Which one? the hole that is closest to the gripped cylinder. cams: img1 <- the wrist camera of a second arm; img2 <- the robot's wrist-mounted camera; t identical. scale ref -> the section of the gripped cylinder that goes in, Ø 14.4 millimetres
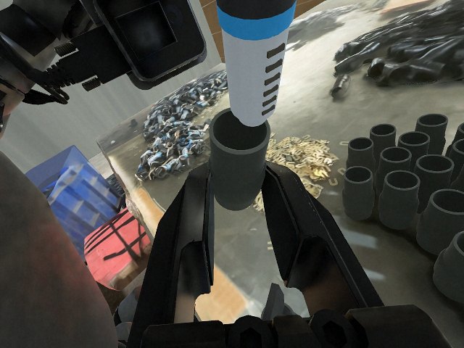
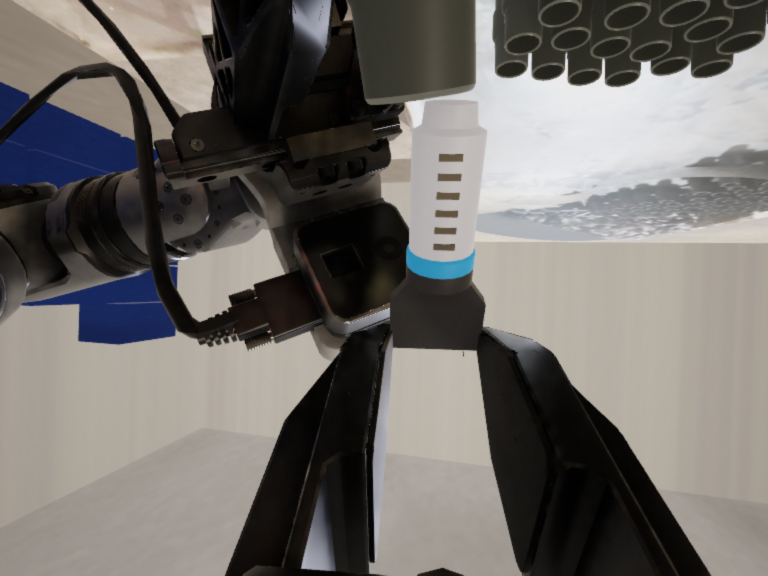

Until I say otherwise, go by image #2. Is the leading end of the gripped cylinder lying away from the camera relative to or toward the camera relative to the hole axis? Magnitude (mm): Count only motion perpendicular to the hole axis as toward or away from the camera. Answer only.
Toward, 0.8 mm
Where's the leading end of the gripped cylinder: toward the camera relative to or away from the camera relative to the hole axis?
Toward
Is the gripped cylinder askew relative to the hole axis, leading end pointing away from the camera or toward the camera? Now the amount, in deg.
Toward, 1.0°
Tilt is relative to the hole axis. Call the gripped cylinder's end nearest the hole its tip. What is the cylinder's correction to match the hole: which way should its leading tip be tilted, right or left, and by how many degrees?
Left, 7.6 degrees
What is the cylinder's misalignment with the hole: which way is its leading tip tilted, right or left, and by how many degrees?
Right, 7.6 degrees
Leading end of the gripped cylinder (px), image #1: (252, 114)
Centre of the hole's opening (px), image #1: (240, 127)
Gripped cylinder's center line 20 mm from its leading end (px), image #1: (254, 61)
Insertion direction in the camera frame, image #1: [-0.03, 0.50, 0.86]
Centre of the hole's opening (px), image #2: (419, 95)
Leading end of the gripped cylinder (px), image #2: (451, 102)
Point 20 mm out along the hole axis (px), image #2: (428, 198)
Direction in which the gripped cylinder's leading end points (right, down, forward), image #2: [-0.01, -0.86, -0.51]
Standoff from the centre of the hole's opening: 1.8 mm
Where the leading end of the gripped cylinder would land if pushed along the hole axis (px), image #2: (450, 91)
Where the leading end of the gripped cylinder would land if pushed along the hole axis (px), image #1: (252, 118)
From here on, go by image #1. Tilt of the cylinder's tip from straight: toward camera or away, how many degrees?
Away, 6.1°
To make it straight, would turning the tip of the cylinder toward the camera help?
Yes
